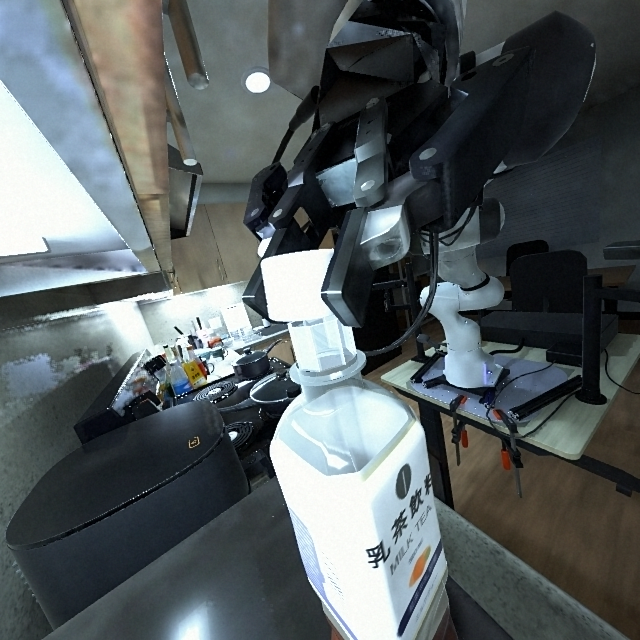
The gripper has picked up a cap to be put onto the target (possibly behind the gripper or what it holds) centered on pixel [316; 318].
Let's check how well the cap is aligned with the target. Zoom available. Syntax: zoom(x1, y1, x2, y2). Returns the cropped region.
zoom(250, 220, 380, 350)
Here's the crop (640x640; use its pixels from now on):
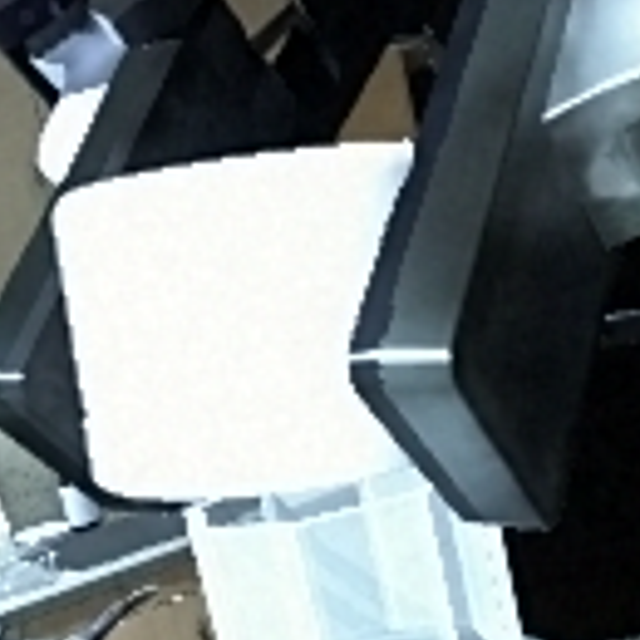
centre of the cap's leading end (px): [297, 448]
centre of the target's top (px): [328, 483]
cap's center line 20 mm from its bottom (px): [262, 191]
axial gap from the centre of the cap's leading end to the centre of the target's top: 4.2 mm
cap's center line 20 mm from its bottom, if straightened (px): [236, 196]
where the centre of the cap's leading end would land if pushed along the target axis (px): [309, 498]
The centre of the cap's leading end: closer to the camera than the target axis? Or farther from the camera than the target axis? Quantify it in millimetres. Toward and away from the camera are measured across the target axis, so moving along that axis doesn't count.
closer, 4.3 mm
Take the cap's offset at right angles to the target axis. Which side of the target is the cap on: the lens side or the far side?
the lens side
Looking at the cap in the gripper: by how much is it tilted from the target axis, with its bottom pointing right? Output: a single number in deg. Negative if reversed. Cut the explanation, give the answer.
-6
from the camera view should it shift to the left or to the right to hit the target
to the right
